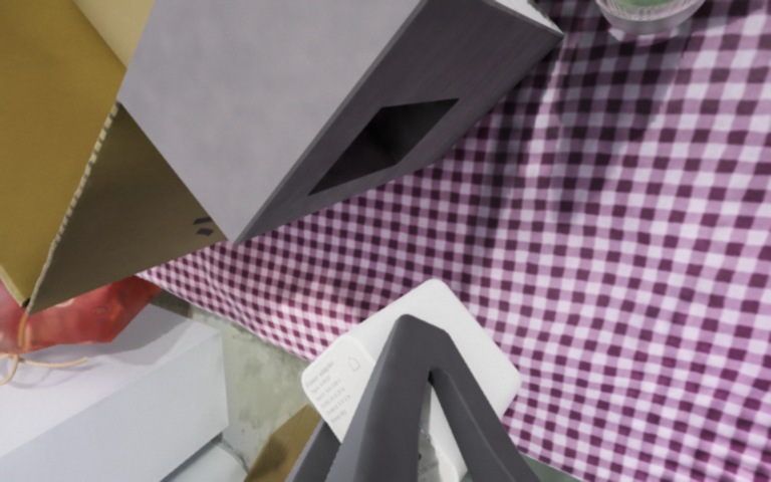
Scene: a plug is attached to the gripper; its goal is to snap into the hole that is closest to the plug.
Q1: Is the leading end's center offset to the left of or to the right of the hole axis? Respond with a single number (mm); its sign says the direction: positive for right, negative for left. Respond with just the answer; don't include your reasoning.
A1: -33.2
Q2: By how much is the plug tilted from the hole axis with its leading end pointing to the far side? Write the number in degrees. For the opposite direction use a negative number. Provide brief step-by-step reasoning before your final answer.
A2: Leading end at (372, 320)
30 mm back along its center line: (442, 411)
If it were straight, that would be at (442, 408)
The difference has a component of 4.1 px to the near side
At about 1.15 px/mm, that's 4.1 / 1.15 = 3.6 mm
Its back end leans asin(3.6 / 30) = 7° that way, so its leading end points to the far side
Final answer: 7
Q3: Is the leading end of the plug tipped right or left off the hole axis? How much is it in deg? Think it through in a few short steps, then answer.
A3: Leading end at (372, 320)
30 mm back along its center line: (442, 411)
If it were straight, that would be at (442, 408)
The difference has a component of 0.2 px left
At about 3.76 px/mm, that's 0.2 / 3.76 = 0.1 mm
Its back end leans asin(0.1 / 30) = 0° that way
Final answer: 0°
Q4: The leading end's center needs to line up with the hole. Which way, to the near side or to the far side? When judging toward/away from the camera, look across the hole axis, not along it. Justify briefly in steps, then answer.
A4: Leading end at (372, 320), hole at (391, 142)
Gap along the axis ≈ 31.2 mm
Pushed straight in, it lands at (302, 233)
Its miss has a component of 13.8 px to the far side
Scale that way ≈ 0.85 px/mm
Offset = 13.8 / 0.85 = 16.2 mm
Final answer: Near side
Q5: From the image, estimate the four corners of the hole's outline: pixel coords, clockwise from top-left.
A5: (381, 107), (461, 97), (397, 164), (306, 196)
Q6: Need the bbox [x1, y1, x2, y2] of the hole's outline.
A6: [306, 97, 461, 196]
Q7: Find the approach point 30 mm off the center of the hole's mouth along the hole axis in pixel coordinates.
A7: (470, 236)
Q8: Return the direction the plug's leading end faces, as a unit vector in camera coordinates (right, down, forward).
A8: [-0.62, -0.76, 0.20]
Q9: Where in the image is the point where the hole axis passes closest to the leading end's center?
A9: (473, 239)
